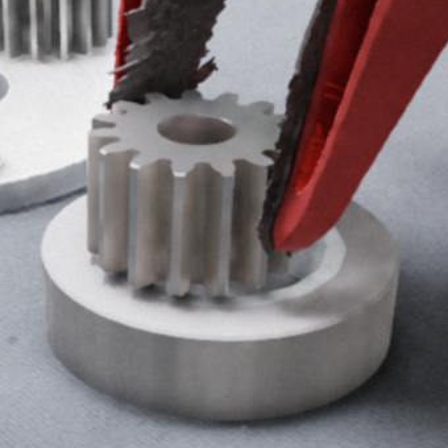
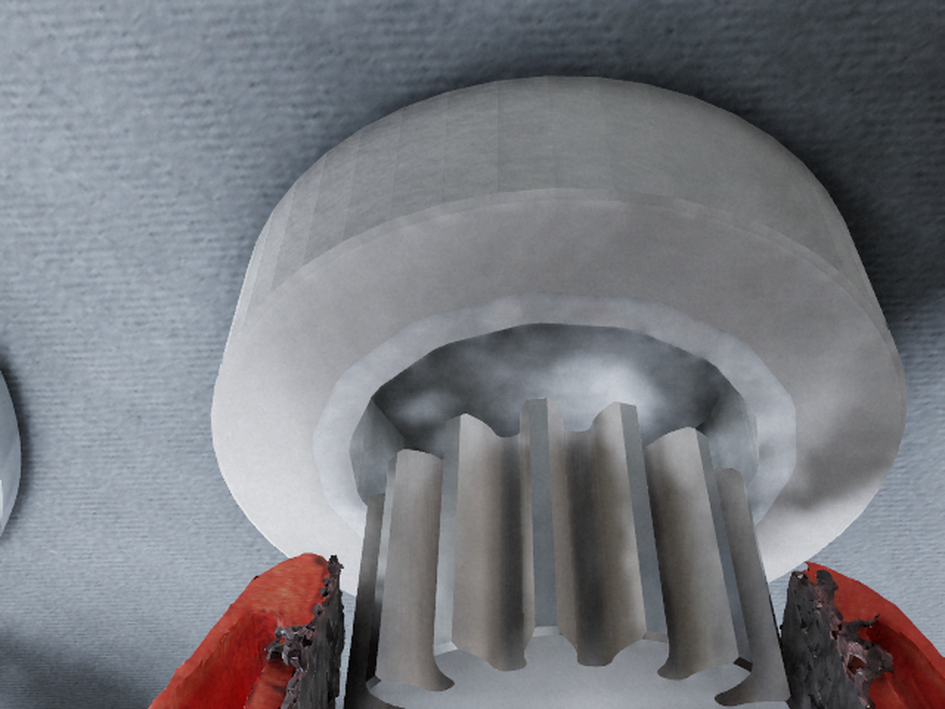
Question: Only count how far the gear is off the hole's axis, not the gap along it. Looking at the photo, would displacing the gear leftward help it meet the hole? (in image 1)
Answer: No
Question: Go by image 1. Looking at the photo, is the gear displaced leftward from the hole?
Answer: Yes
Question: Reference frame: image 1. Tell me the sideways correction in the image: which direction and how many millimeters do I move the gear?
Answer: Right, 5.4 mm
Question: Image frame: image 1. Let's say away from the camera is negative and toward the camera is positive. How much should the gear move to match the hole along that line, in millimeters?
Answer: -5.2 mm
